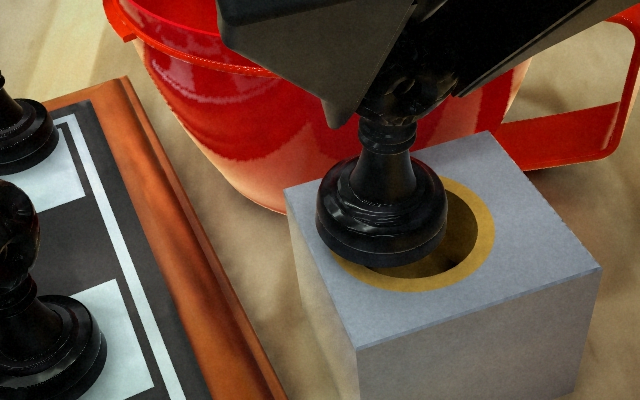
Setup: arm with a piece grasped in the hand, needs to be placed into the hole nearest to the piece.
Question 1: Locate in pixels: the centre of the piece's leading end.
(380, 218)
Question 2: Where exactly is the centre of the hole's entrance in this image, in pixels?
(409, 227)
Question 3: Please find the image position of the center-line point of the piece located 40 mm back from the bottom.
(388, 80)
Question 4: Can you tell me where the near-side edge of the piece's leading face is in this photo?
(381, 269)
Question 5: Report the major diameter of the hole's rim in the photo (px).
135 px
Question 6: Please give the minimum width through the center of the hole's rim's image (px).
96 px
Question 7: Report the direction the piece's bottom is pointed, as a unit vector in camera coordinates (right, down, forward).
[0.02, 0.71, 0.70]
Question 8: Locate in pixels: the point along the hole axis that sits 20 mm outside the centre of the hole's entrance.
(408, 163)
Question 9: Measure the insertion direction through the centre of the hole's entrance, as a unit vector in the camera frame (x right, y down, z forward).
[0.09, 0.72, 0.68]
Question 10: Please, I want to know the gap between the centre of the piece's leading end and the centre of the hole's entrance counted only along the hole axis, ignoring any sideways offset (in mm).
2.1 mm
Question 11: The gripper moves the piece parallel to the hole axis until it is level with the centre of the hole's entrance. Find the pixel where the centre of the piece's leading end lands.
(381, 225)
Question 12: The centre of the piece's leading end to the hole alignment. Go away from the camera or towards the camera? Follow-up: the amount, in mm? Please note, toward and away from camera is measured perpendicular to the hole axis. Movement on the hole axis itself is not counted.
Towards, 1.0 mm
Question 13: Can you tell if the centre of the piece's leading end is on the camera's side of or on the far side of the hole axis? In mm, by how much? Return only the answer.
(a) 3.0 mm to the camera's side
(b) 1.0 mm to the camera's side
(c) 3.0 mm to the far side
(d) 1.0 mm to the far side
d
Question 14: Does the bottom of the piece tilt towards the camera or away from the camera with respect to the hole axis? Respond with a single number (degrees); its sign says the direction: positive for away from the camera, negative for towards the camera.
+1
